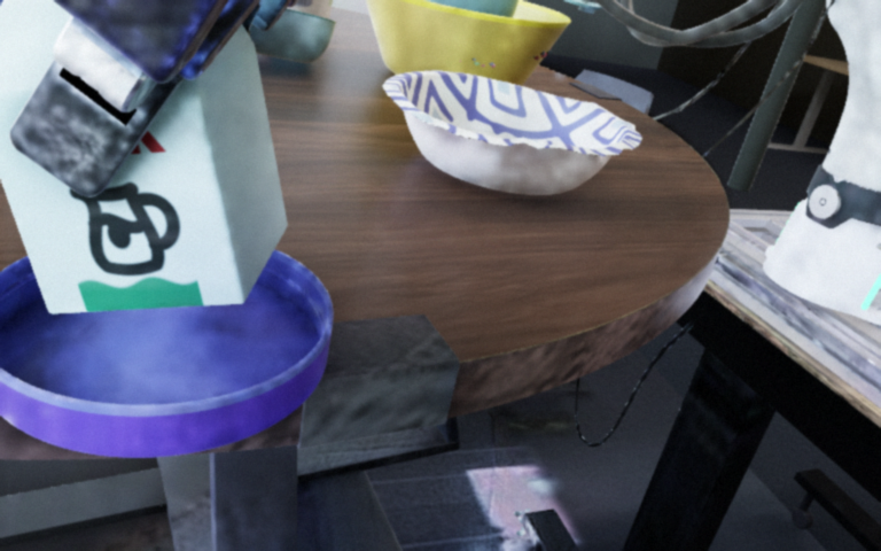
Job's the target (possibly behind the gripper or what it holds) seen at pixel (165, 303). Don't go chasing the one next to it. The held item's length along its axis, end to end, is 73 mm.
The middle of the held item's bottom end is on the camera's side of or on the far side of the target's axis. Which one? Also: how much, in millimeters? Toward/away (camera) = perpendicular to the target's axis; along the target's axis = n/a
far side, 4.7 mm

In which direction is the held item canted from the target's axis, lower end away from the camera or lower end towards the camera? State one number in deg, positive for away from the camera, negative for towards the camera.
-6

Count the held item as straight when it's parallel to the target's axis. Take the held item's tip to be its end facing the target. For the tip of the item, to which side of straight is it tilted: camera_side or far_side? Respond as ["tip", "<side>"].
["tip", "camera_side"]

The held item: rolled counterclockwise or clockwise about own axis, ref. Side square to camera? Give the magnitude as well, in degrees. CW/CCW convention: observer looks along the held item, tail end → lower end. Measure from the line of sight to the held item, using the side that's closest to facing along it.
clockwise, 25 degrees

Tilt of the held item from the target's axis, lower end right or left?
right

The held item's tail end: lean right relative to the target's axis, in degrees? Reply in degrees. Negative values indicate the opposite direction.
-14

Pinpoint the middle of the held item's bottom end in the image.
(181, 266)

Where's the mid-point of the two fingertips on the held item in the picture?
(103, 142)

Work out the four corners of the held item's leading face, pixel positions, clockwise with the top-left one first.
(47, 316), (132, 236), (289, 226), (244, 305)

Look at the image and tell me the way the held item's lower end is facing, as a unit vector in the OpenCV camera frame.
[0.08, 0.89, 0.44]

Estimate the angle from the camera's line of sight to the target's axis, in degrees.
59 degrees

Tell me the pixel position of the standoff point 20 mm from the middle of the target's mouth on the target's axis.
(165, 239)

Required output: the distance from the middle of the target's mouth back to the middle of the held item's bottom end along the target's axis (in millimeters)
9.1 mm

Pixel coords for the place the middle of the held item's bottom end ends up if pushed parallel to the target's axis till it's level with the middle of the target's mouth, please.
(181, 294)

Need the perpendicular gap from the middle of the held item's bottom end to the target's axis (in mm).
6.3 mm
